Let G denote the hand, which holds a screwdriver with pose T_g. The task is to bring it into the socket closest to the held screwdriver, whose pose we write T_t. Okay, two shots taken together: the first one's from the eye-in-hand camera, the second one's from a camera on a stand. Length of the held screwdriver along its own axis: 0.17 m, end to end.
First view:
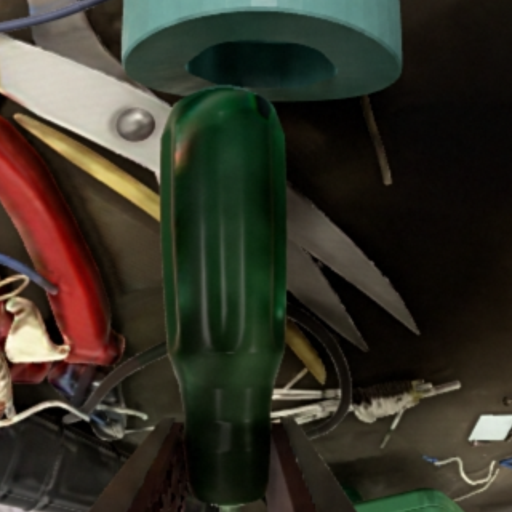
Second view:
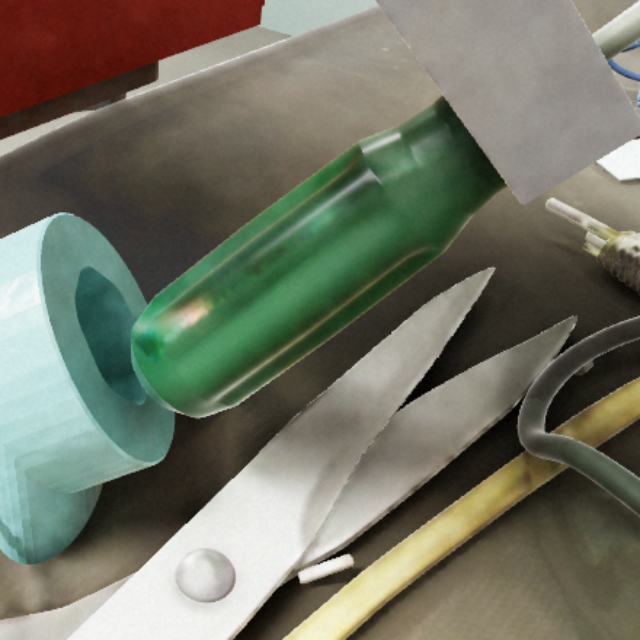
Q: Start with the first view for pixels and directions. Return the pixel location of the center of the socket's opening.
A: [261, 67]
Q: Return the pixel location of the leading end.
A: [222, 98]
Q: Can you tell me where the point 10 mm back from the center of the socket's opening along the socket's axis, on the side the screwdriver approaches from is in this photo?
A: [261, 105]
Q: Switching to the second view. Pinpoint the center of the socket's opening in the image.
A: [114, 334]
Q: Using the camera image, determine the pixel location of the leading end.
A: [154, 380]
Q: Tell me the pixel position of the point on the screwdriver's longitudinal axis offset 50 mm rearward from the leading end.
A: [343, 239]
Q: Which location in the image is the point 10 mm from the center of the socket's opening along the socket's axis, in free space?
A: [155, 318]
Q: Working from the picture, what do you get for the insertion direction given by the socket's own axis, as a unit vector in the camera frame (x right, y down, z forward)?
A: [-0.89, 0.37, 0.28]
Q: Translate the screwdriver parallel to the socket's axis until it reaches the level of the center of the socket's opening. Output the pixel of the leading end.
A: [131, 389]
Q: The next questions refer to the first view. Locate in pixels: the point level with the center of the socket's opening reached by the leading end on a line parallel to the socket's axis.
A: [222, 79]
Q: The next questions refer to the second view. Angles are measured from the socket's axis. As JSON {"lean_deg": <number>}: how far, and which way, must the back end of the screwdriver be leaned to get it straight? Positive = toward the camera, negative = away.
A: {"lean_deg": -9}
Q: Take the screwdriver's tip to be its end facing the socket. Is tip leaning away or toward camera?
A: away
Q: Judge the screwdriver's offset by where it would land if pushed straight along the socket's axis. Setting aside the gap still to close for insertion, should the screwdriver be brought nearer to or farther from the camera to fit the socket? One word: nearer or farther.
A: farther
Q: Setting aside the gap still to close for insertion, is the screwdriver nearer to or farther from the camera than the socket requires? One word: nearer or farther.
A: nearer
